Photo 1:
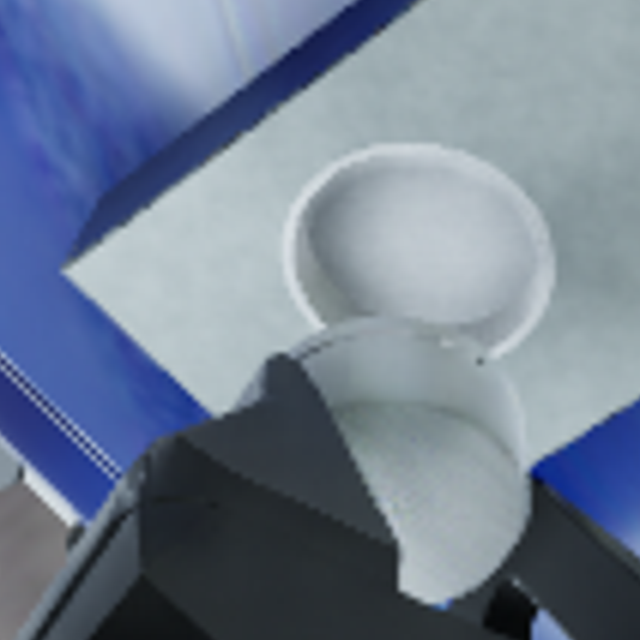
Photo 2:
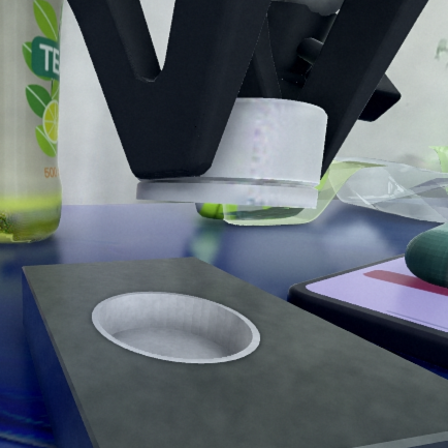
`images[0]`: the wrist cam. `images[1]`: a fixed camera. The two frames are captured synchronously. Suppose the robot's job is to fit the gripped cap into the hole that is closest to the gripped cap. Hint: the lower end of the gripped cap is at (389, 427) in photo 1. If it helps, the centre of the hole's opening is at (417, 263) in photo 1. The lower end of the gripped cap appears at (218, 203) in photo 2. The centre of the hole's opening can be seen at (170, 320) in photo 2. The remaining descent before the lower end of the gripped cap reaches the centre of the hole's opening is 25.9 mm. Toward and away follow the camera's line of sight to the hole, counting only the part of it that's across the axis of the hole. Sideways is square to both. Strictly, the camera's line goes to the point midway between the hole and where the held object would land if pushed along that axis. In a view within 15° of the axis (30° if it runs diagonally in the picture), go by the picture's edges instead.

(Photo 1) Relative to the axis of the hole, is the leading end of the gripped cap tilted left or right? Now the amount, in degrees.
left, 6.6 degrees
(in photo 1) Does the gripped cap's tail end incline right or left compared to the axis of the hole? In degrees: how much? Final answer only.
right, 6.6 degrees
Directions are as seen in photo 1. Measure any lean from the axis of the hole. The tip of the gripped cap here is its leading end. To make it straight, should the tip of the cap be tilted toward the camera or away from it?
The tip should be tilted 2.1° toward the camera.
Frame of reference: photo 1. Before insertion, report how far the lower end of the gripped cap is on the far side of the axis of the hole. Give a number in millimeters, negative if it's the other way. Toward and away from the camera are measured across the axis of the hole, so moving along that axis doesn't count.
6.9
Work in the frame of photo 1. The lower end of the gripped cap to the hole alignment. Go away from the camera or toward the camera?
toward
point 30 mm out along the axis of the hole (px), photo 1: (386, 399)
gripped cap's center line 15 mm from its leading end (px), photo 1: (388, 506)
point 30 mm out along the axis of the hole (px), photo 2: (182, 180)
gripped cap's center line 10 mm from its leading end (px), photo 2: (223, 149)
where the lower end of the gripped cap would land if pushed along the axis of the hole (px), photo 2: (204, 328)
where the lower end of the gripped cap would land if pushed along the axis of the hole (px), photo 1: (415, 309)
